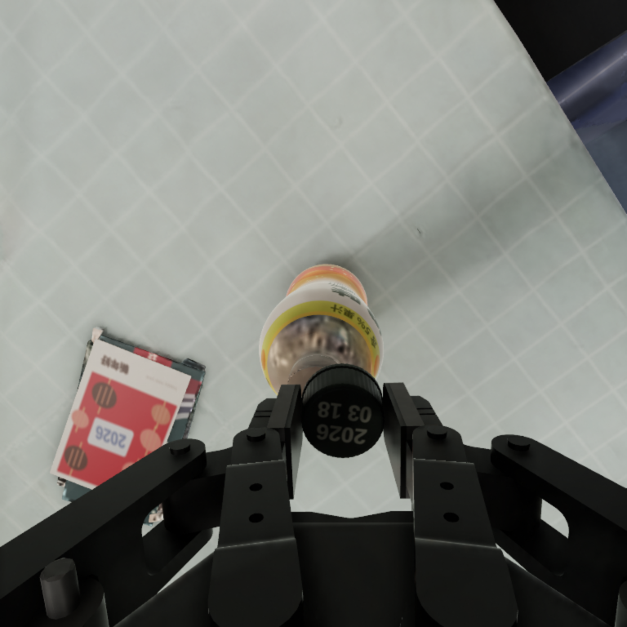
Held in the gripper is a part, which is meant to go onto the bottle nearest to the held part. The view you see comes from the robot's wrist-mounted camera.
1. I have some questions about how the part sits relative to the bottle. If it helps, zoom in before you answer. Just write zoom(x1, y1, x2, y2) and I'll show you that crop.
zoom(250, 280, 440, 470)
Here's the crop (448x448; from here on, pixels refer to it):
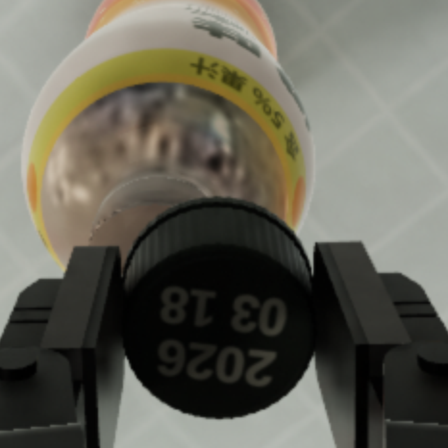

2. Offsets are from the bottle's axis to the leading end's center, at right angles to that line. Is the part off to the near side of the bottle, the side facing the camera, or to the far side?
near

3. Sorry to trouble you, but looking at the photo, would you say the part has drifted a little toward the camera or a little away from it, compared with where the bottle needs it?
toward

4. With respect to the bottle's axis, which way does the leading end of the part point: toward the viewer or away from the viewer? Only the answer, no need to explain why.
toward

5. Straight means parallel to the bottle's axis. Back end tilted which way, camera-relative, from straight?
Away from the camera.

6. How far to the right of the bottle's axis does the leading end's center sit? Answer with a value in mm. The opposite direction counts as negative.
+10.2

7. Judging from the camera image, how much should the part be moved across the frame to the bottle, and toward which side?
10.2 mm toward the left

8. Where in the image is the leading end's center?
(216, 283)

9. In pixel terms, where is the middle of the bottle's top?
(155, 273)

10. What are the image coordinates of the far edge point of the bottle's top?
(154, 340)

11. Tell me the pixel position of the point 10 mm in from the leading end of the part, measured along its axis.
(218, 314)

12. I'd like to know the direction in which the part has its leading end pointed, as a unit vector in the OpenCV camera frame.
[0.04, -0.27, 0.96]

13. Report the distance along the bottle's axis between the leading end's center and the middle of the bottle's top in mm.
11.0 mm

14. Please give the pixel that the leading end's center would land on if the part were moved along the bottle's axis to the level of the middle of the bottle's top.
(215, 257)

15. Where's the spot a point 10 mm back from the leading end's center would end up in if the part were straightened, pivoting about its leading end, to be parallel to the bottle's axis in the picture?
(218, 310)
